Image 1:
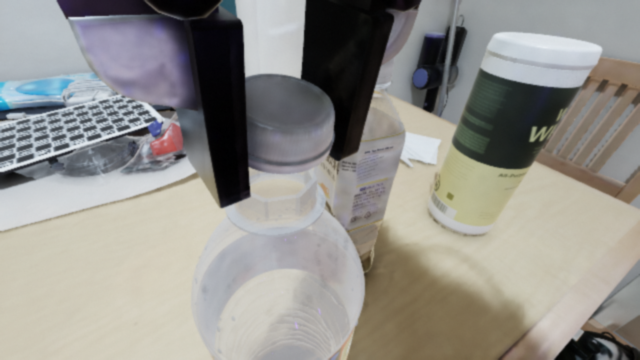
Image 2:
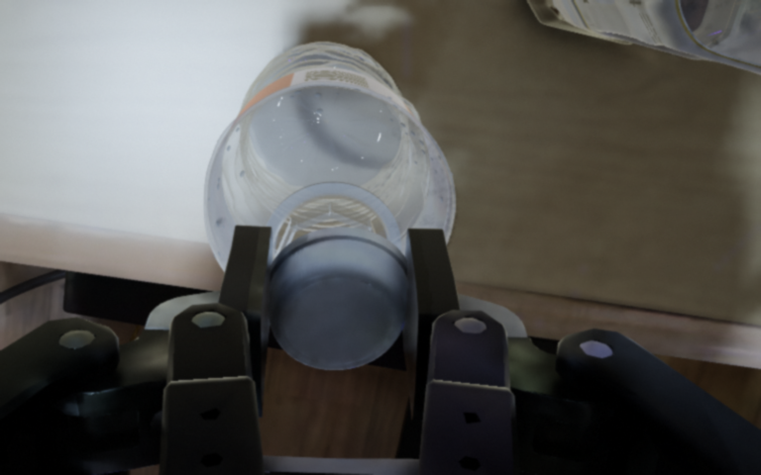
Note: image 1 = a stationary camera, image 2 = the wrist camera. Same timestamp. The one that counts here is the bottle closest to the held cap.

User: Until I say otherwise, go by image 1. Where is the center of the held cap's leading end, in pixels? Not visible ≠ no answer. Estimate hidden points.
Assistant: [278, 136]

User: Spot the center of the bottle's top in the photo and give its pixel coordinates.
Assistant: [275, 174]

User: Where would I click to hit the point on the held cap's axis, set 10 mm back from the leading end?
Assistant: [282, 104]

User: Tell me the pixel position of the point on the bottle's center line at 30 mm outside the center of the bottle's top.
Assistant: [269, 63]

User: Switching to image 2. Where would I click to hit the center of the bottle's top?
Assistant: [330, 266]

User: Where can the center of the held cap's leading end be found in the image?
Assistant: [339, 285]

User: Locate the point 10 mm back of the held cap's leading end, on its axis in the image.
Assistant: [339, 315]

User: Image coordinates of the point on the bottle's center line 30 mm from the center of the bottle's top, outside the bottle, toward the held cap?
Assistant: [333, 318]

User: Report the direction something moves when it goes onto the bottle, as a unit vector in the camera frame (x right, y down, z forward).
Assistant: [-0.07, -0.29, 0.96]

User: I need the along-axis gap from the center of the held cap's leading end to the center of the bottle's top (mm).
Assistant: 11.8 mm

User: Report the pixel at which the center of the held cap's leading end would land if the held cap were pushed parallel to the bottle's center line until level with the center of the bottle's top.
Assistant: [337, 266]

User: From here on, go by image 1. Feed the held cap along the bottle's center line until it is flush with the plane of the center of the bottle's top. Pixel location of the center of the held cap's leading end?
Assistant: [280, 172]

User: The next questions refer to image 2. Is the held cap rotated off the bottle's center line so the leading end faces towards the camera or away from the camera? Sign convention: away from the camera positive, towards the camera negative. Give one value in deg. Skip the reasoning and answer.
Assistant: -15

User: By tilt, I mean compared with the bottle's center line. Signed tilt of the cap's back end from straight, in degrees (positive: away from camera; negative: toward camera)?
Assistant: +15°

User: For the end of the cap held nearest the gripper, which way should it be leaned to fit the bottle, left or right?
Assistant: right

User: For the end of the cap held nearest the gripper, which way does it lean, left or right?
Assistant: left

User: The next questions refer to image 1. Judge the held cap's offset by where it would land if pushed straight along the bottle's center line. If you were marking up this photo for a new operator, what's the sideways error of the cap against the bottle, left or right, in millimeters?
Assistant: Right, 1.4 mm

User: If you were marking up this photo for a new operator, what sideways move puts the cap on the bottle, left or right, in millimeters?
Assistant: Left, 1.4 mm
